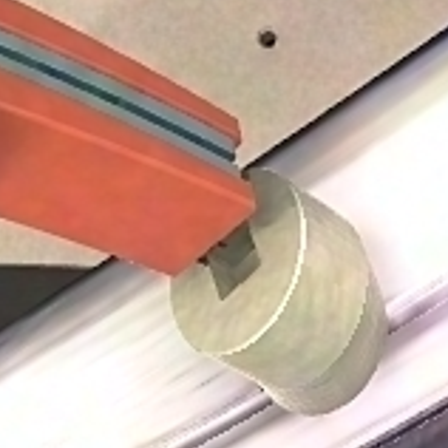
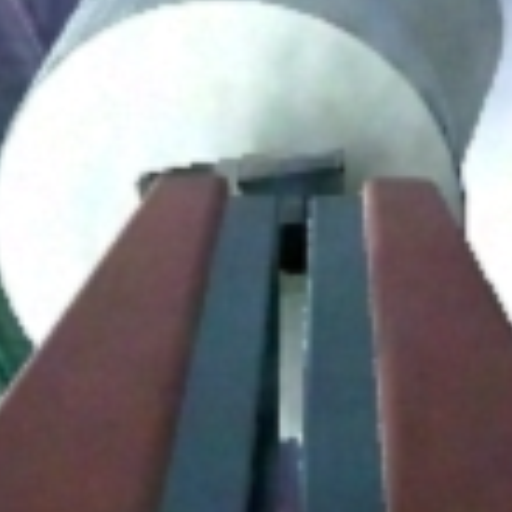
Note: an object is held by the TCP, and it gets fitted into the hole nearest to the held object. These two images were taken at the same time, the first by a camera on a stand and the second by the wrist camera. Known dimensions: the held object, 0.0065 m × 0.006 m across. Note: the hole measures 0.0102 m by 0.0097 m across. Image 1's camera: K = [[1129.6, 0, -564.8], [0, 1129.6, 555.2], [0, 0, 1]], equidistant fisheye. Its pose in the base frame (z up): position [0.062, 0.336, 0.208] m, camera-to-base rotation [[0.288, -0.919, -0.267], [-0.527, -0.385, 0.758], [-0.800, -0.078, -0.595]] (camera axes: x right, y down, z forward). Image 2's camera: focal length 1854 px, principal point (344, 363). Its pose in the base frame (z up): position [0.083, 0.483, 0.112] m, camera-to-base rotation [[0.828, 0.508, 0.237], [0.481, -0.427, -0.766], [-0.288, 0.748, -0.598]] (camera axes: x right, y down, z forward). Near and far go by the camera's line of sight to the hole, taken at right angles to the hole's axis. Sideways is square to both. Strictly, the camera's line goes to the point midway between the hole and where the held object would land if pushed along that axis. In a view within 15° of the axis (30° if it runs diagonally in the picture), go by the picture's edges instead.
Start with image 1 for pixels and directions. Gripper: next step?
Move the object 5 mm to the near side. Then slide it straight in.

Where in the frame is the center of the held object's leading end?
(212, 241)

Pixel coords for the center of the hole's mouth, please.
(232, 258)

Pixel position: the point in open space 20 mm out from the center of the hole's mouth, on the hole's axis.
(137, 206)

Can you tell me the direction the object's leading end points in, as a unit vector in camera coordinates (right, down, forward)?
[0.97, 0.25, 0.06]

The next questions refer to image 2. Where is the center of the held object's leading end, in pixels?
(297, 196)

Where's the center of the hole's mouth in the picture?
(229, 233)

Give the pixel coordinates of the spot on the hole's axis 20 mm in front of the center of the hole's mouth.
(210, 356)

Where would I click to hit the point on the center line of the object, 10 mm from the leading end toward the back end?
(295, 245)

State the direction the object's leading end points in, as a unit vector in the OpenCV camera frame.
[-0.01, -0.36, 0.93]

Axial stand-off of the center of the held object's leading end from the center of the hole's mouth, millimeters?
1 mm

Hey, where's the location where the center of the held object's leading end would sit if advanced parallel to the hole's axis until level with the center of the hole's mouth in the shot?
(298, 191)

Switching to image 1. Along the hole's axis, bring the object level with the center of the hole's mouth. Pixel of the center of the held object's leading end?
(217, 244)

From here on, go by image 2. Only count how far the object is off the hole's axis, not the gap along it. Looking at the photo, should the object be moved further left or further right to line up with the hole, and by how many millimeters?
Further left, 4 mm

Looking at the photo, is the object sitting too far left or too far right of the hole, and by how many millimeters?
Too far right, 4 mm

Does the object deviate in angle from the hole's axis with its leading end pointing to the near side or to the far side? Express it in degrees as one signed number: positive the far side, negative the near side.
2.0
